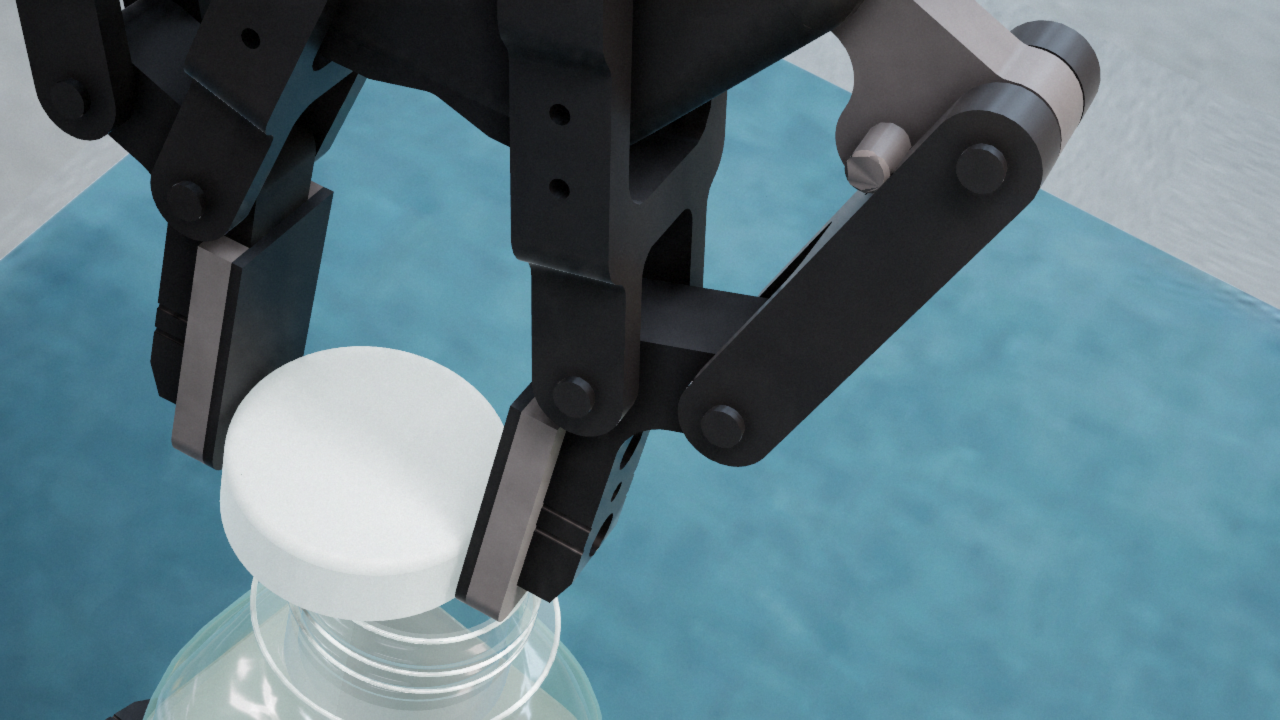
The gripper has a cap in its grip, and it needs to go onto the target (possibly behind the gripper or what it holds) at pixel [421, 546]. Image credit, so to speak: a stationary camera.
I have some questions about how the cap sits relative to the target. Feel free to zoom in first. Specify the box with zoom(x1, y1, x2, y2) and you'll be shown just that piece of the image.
zoom(110, 180, 650, 720)
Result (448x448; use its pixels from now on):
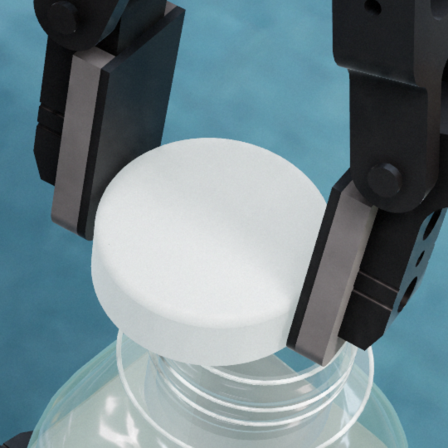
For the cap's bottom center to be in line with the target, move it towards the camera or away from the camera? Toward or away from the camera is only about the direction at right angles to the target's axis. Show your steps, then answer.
Bottom at (211,268), target at (258,303)
Gap along the axis ≈ 1.7 mm
Pushed straight on, it lands at (209,274)
Its miss has a component of 19.2 px away from the camera
Scale that way ≈ 4.71 px/mm
Offset = 19.2 / 4.71 = 4.1 mm
Answer: towards
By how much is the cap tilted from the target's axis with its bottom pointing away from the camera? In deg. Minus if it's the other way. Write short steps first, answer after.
Bottom at (211,268)
10 mm back along its center line: (215,230)
If it were straight, that would be at (218,229)
The difference has a component of 2.0 px towards the camera
At about 4.7 px/mm, that's 2.0 / 4.7 = 0.4 mm
Its top leans asin(0.4 / 10) = 2° that way, so its bottom points away from the camera
Answer: 2
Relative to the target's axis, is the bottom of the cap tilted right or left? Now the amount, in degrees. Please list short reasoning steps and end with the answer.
Bottom at (211,268)
10 mm back along its center line: (215,230)
If it were straight, that would be at (218,229)
The difference has a component of 2.1 px left
At about 6.23 px/mm, that's 2.1 / 6.23 = 0.3 mm
Its top leans asin(0.3 / 10) = 2° that way, so its bottom points right
Answer: right, 2°
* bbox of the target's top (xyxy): [160, 228, 353, 384]
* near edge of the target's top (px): (243,383)
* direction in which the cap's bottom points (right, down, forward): [-0.18, 0.65, 0.74]
